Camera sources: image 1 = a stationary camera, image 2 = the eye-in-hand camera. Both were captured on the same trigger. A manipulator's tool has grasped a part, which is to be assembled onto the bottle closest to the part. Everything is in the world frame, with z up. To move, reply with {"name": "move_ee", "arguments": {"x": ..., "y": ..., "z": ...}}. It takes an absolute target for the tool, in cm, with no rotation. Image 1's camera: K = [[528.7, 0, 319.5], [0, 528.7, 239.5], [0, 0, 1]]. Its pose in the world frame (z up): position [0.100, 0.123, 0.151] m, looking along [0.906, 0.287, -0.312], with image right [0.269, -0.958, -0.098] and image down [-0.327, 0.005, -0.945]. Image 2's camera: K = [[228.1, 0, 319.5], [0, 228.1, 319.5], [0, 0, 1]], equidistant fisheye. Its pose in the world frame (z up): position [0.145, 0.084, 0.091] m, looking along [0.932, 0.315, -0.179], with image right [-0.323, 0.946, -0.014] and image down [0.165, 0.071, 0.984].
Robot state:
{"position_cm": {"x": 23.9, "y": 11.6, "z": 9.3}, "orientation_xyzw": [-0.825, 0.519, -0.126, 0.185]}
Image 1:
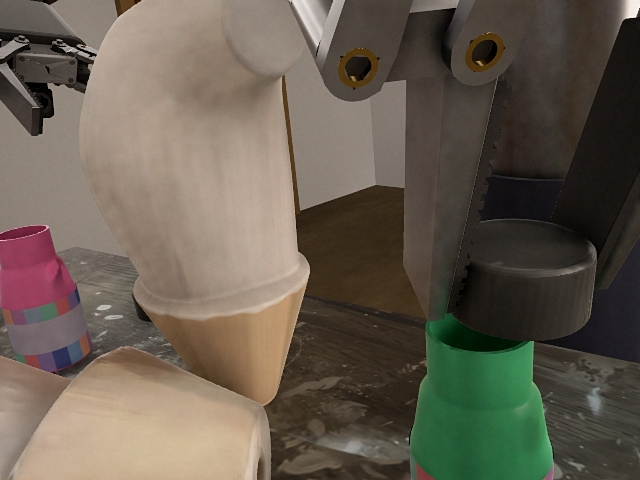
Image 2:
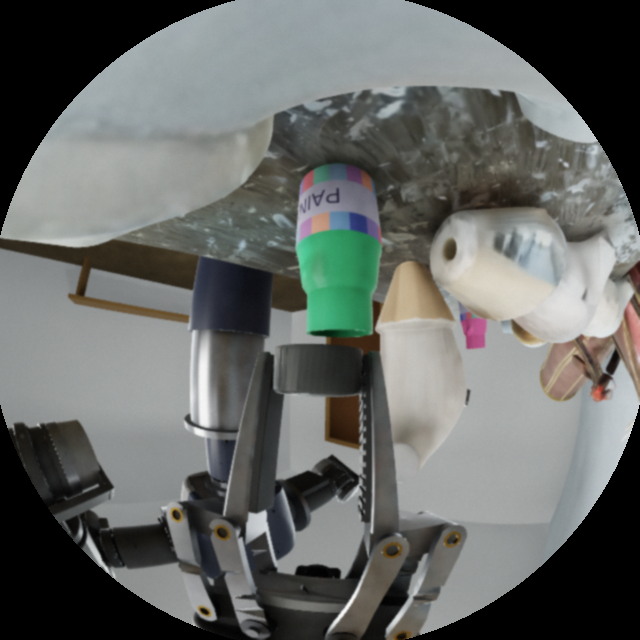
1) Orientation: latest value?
[-0.825, 0.519, -0.126, 0.185]
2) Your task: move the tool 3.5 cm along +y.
{"name": "move_ee", "arguments": {"x": 23.9, "y": 15.1, "z": 9.3}}
